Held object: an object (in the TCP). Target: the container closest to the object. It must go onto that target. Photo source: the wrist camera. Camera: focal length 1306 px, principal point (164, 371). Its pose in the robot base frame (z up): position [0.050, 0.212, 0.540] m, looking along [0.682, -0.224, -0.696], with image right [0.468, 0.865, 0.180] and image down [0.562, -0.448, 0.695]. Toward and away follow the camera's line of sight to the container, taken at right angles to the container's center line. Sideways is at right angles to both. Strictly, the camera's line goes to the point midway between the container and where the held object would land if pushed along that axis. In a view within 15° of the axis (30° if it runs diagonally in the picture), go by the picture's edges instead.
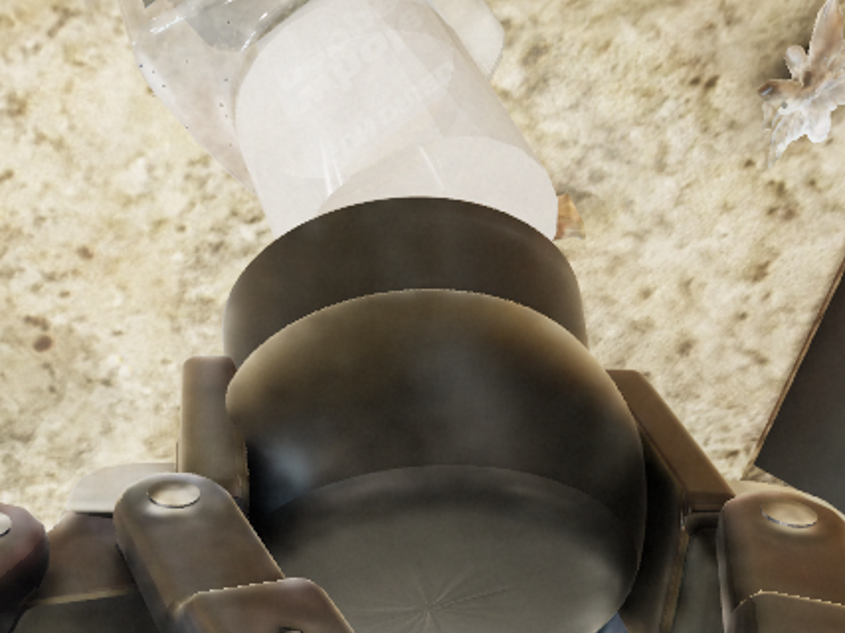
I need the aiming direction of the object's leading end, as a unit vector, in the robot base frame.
[0.03, 0.23, -0.97]
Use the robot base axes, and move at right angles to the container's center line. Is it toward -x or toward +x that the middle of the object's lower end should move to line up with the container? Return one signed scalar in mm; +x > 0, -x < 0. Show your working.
Move to the right ≈ 8.2 mm, along [0.04, 1.00, 0.00]
Move away from the viewer ≈ 13.0 mm, along [1.00, -0.04, 0.00]
x: 8.2 × 0.04 + 13.0 × 1.0 = 13.3 mm
Answer: 13.3
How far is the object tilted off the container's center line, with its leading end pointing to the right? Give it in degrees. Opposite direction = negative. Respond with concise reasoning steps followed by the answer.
Leading end at (398, 326)
30 mm back along its center line: (418, 510)
If it were straight, that would be at (474, 494)
The difference has a component of 57.9 px to the left
At about 8.44 px/mm, that's 57.9 / 8.44 = 6.9 mm
Its back end leans asin(6.9 / 30) = 13° that way, so its leading end points to the right
Answer: 13
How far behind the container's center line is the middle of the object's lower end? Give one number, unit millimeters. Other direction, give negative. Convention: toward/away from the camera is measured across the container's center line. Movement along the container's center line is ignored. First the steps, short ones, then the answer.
Leading end at (398, 326), container at (426, 250)
Gap along the axis ≈ 23.7 mm
Pushed straight on, it lands at (349, 218)
Its miss has a component of 62.3 px toward the viewer
Scale that way ≈ 4.8 px/mm
Offset = 62.3 / 4.8 = 13.0 mm
Answer: -13.0
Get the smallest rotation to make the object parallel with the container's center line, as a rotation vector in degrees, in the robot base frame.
[-13, 2, 0]
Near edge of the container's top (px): (382, 154)
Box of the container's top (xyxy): [294, 136, 558, 349]
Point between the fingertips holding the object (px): (397, 418)
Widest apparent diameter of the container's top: 280 px
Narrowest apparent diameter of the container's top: 194 px
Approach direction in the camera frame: [-0.18, -0.69, 0.70]
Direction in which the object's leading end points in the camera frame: [0.03, -0.76, 0.65]
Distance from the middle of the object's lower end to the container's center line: 15.4 mm
